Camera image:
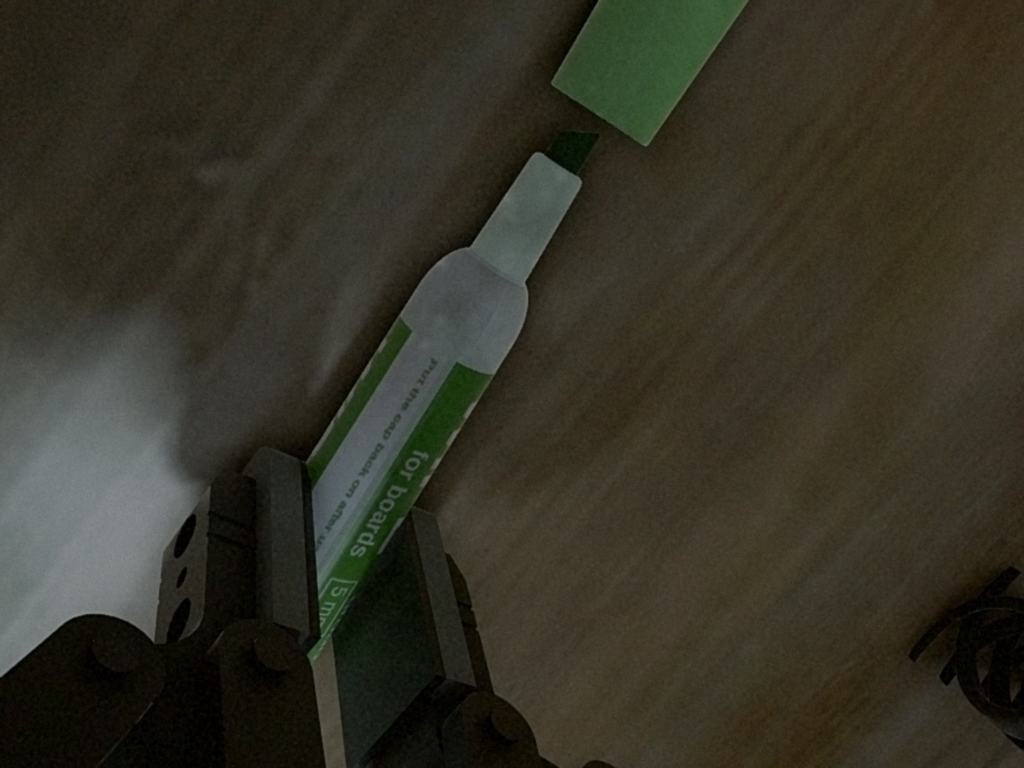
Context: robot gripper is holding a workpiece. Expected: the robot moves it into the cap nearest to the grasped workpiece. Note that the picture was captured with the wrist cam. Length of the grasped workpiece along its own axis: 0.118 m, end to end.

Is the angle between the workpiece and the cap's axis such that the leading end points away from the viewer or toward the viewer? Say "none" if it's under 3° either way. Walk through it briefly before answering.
If it were straight, the workpiece would be seen about 91° from end-on
It's seen about 89° from end-on
Its tail end leans 91 - 89 = 2° toward the viewer, so its leading end points away from the viewer
So: none
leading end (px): (591, 128)
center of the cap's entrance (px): (598, 115)
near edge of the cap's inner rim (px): (598, 115)
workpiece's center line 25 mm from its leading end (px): (495, 279)
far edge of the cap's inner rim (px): (598, 115)
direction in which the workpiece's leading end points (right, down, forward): [0.53, -0.82, -0.22]
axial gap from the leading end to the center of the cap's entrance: 2.0 mm
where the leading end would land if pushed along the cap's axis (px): (599, 115)
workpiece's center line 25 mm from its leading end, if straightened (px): (495, 279)
